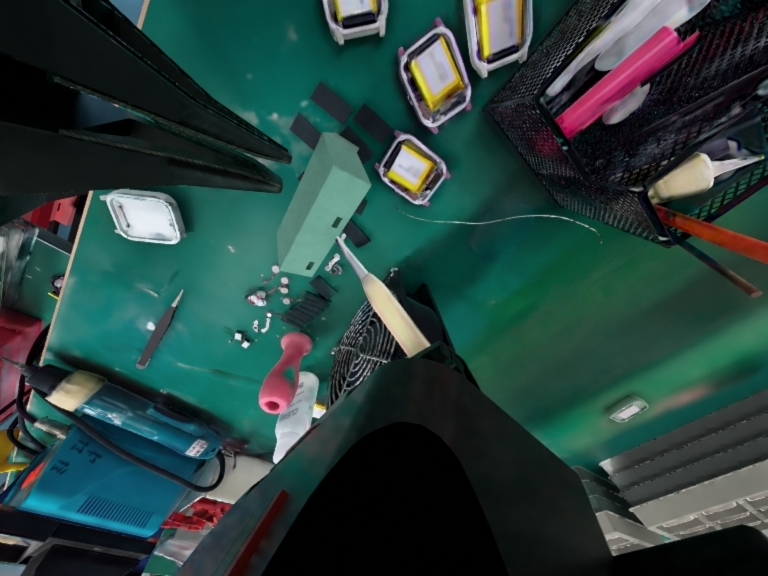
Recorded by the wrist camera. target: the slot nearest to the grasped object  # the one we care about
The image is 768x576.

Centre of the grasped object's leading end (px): (336, 238)
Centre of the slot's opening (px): (336, 222)
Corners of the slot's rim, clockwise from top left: (337, 216), (342, 218), (336, 228), (331, 226)
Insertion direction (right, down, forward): [-0.28, -0.78, 0.57]
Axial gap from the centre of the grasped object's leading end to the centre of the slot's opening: 4.6 mm
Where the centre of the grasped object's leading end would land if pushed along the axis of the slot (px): (335, 232)
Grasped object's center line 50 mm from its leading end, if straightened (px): (356, 315)
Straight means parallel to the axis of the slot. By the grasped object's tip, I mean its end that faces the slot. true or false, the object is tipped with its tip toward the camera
true
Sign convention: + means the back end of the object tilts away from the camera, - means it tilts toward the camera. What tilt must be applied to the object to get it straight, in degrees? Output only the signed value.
-4.7
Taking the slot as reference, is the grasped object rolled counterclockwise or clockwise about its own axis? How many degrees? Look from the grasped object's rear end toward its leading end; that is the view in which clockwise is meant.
Unclear from this view: probably between 24.0° clockwise and 6.0° counterclockwise. I'd look again from closer, or from another side.
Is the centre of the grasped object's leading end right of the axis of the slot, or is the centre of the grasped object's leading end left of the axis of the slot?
Left
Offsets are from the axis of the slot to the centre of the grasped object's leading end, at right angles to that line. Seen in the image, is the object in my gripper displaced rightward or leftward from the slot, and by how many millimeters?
Leftward, 2.2 mm
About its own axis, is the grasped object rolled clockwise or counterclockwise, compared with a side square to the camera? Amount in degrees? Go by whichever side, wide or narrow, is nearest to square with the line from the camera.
Can't tell exactly from this view: somewhere between 17.0° counterclockwise and 47.0° counterclockwise. A closer look or another angle would help.
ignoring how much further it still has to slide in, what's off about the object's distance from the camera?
it's too far
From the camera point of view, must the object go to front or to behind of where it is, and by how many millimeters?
To front, 6.3 mm
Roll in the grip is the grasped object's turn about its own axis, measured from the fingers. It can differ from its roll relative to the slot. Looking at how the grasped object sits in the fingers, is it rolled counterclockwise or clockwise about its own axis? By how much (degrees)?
Can't tell exactly from this view: somewhere between 23.0° clockwise and 7.0° counterclockwise. A closer look or another angle would help.
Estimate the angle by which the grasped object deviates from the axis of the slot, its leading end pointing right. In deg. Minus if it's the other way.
-16.6
